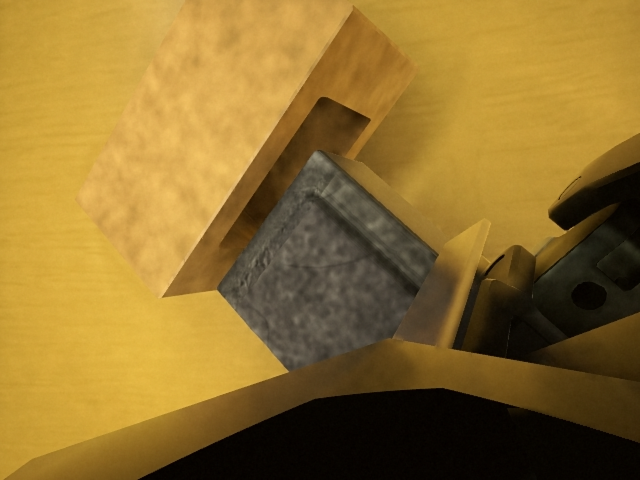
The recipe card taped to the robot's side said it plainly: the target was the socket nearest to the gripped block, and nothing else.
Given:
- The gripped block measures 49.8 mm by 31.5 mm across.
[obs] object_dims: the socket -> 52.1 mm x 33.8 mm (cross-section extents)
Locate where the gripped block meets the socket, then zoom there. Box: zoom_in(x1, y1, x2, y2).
zoom_in(130, 0, 520, 390)
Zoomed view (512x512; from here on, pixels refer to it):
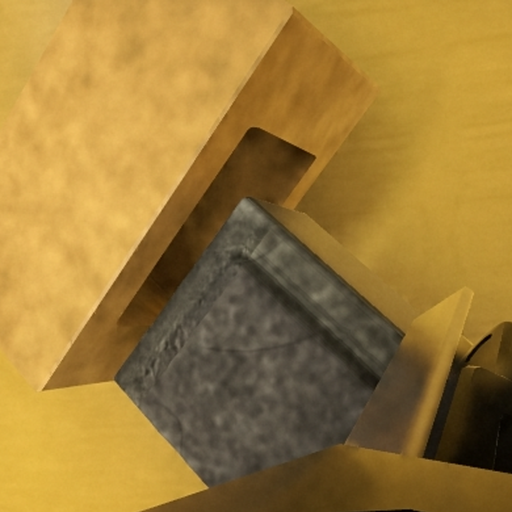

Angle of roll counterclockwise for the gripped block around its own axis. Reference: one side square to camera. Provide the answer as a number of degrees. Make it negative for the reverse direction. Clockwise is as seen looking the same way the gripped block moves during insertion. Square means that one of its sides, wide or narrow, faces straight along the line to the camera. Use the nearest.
20

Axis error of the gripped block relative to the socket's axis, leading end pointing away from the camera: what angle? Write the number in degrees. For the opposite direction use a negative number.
0

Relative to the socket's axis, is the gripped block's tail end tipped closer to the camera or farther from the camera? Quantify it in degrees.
0 degrees

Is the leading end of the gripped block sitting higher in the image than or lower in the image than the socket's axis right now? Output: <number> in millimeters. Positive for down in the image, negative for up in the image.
10

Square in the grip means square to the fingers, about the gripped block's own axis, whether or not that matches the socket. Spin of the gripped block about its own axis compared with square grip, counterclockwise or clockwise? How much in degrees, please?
8 degrees counterclockwise

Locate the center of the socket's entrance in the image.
(219, 238)

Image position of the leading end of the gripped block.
(209, 292)

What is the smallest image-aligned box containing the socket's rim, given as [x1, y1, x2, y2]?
[113, 123, 317, 326]

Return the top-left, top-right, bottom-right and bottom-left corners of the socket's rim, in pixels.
(251, 123), (317, 156), (195, 323), (113, 326)

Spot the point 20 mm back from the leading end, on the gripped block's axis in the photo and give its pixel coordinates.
(271, 352)

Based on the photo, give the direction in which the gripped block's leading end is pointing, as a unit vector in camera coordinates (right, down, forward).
[-0.67, -0.66, 0.34]

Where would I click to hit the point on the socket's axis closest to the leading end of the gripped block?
(241, 258)

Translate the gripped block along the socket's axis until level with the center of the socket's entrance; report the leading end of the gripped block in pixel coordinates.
(188, 271)

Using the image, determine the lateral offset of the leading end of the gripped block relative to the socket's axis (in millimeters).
10
